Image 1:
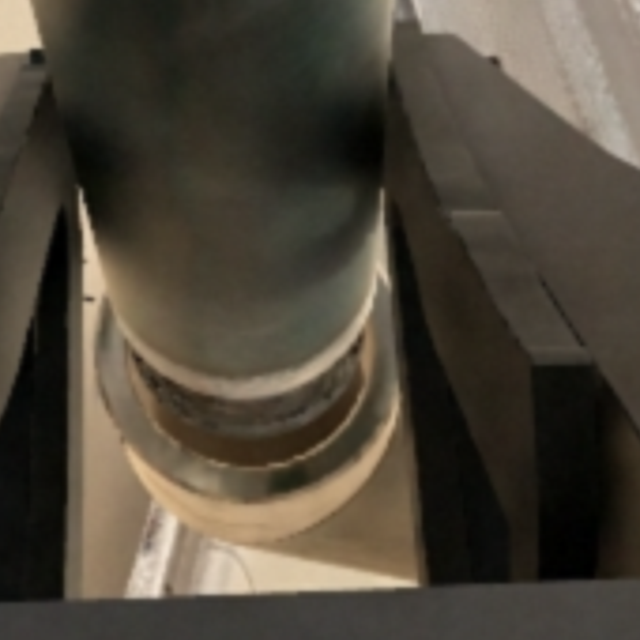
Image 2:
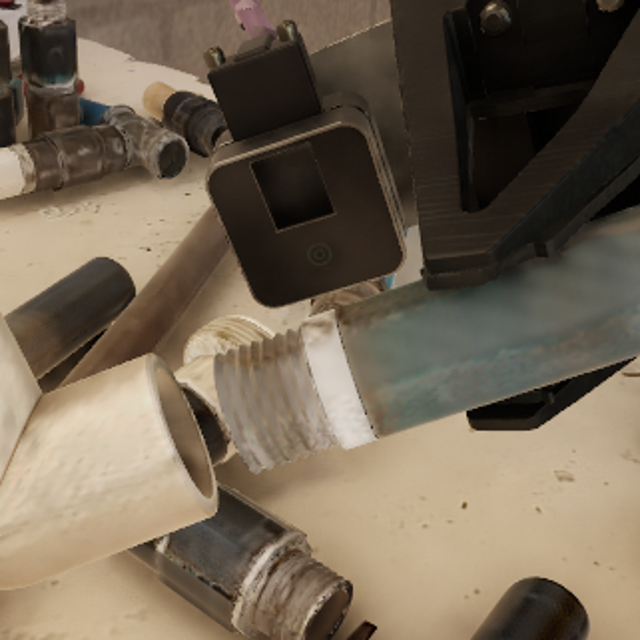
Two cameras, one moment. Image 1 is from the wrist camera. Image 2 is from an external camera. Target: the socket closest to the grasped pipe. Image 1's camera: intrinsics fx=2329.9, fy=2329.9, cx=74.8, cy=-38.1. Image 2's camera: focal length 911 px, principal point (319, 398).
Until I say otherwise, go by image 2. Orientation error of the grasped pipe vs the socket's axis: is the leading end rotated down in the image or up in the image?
up
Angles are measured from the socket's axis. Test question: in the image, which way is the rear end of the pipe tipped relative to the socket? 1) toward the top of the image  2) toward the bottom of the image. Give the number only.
2
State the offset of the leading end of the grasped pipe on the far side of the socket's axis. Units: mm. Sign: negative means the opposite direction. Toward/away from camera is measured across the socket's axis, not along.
-0.1
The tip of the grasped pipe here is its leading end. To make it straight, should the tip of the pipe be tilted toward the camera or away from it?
The tip should be tilted 4.7° toward the camera.
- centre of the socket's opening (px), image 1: (248, 343)
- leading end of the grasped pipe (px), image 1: (246, 322)
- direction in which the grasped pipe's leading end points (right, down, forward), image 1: [0.10, 0.44, 0.89]
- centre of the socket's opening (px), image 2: (185, 433)
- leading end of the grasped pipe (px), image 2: (236, 413)
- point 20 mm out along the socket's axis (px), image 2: (304, 387)
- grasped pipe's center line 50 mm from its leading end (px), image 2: (547, 310)
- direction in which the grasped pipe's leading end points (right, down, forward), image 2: [-0.94, 0.31, 0.12]
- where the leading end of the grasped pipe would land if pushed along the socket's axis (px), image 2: (185, 433)
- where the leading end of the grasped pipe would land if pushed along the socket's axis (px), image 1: (248, 343)
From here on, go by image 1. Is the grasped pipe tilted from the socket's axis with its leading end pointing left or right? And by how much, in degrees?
0.0°
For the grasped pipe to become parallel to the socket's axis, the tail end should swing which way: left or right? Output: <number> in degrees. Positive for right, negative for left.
0.0
